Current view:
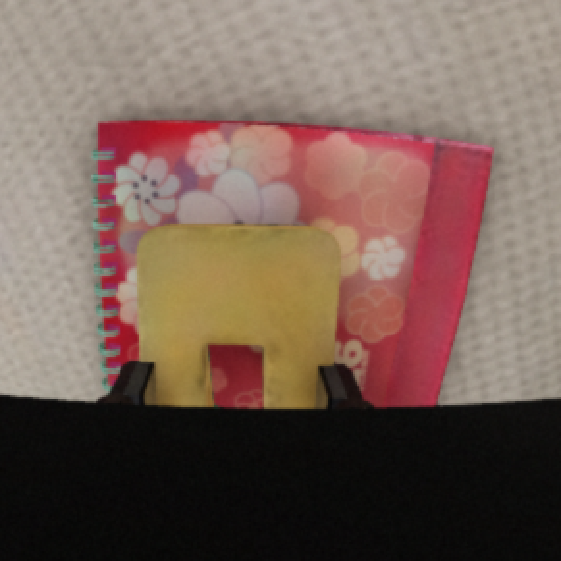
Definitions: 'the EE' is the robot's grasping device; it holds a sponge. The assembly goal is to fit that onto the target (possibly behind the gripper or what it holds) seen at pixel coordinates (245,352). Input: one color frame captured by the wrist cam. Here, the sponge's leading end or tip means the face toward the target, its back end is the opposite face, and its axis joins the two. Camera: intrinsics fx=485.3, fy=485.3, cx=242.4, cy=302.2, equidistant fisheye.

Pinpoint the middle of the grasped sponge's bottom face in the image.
[237, 360]
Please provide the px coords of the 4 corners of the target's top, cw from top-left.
[97, 118], [434, 143], [355, 519], [119, 486]
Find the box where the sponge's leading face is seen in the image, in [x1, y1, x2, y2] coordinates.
[150, 223, 328, 474]
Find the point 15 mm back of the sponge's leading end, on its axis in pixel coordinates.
[237, 372]
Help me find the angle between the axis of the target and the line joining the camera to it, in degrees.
29
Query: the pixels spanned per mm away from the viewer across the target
1.8
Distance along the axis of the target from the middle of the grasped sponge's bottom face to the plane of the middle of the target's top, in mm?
26.4 mm
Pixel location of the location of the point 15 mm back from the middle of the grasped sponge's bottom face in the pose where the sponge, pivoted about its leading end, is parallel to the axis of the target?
[232, 378]
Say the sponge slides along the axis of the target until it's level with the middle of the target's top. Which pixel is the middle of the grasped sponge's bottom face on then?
[246, 332]
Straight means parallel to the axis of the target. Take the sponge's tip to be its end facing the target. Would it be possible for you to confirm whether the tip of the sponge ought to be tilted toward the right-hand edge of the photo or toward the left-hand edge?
It ought to be tilted toward the right-hand edge.
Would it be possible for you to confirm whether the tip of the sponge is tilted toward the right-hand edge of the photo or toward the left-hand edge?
It is tilted toward the left-hand edge.
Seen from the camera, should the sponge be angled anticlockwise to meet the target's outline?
No
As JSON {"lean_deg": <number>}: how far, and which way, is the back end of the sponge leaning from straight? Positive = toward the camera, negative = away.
{"lean_deg": 12}
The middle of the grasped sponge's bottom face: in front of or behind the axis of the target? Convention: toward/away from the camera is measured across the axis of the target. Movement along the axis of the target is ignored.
In front
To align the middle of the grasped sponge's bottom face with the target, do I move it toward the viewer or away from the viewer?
Away
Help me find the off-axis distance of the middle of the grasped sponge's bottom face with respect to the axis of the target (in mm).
10.6
